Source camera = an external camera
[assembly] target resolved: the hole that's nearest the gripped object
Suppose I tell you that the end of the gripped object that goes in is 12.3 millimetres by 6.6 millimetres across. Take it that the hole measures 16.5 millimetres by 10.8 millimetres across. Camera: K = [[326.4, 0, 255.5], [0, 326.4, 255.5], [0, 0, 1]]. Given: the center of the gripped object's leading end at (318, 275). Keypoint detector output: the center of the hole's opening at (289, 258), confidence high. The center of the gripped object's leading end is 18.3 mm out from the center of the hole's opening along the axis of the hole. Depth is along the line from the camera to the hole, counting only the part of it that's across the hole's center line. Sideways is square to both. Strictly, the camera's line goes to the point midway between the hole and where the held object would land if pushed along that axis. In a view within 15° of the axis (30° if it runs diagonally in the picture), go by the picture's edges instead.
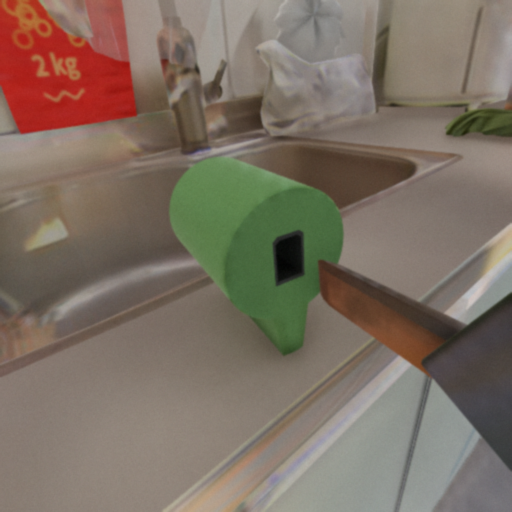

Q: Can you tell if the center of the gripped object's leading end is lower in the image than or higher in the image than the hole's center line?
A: higher
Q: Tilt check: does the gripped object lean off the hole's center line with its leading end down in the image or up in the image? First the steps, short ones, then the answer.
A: Leading end at (318, 275)
30 mm back along its center line: (397, 321)
If it were straight, that would be at (398, 330)
The difference has a component of 7.2 px up in the image
At about 4.23 px/mm, that's 7.2 / 4.23 = 1.7 mm
Its back end leans asin(1.7 / 30) = 3° that way, so its leading end points down in the image
=> down
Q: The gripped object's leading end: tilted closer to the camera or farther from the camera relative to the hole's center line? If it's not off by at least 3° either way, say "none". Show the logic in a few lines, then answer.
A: Leading end at (318, 275)
30 mm back along its center line: (397, 321)
If it were straight, that would be at (398, 330)
The difference has a component of 5.2 px closer to the camera
At about 2.06 px/mm, that's 5.2 / 2.06 = 2.5 mm
Its back end leans asin(2.5 / 30) = 5° that way, so its leading end points farther from the camera
=> farther
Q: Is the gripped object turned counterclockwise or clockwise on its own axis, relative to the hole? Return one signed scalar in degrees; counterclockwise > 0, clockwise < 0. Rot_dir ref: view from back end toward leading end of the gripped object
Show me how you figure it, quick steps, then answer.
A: Across its leading end, its midline runs from (317, 257) to (320, 292)
Matched to the hole, that would run from (317, 257) to (320, 292)
So it's rolled about 0°
=> 0
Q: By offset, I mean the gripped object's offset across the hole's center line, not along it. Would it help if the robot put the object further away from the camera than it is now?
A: Yes
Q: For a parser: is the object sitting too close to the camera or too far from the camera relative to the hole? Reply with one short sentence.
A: It is too close to the camera.
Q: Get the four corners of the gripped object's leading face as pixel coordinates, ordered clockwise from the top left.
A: (315, 258), (319, 257), (321, 291), (318, 292)
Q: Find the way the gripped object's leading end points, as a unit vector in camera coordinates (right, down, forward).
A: [-0.46, -0.31, 0.83]
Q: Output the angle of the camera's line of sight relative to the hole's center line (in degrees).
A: 43°
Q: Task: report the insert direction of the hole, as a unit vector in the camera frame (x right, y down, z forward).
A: [-0.48, -0.39, 0.78]
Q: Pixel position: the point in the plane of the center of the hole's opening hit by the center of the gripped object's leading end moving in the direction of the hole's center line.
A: (286, 252)
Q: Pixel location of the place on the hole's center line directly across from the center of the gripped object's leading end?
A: (321, 280)
